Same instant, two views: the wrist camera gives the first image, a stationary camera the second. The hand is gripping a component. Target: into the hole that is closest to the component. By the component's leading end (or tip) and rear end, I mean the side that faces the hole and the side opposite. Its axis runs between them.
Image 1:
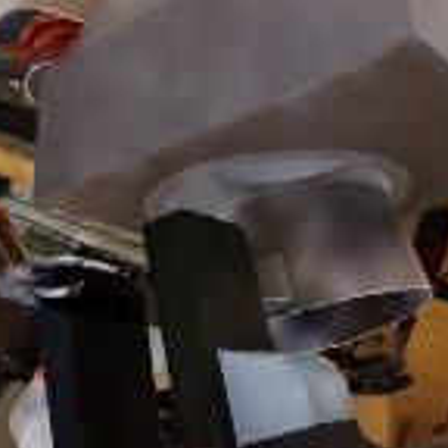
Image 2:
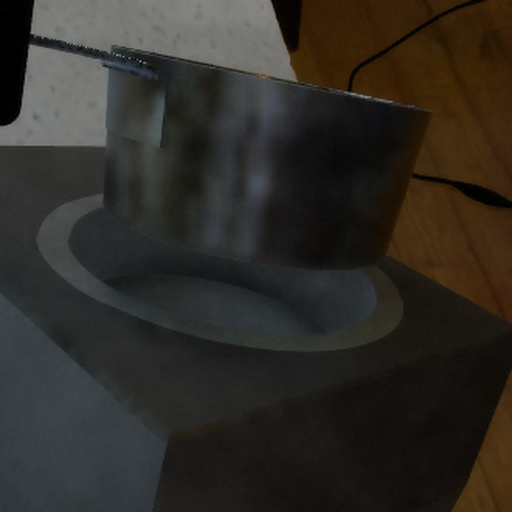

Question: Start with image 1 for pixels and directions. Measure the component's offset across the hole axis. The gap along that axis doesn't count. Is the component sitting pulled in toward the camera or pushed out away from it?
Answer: Pushed out away from the camera, 2.6 mm.

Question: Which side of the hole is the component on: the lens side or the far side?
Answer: the far side

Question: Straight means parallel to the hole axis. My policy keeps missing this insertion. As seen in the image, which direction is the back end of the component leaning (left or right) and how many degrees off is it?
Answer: Right, 9 degrees

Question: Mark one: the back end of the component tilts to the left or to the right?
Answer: right

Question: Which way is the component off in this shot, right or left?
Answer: It's off to the right.
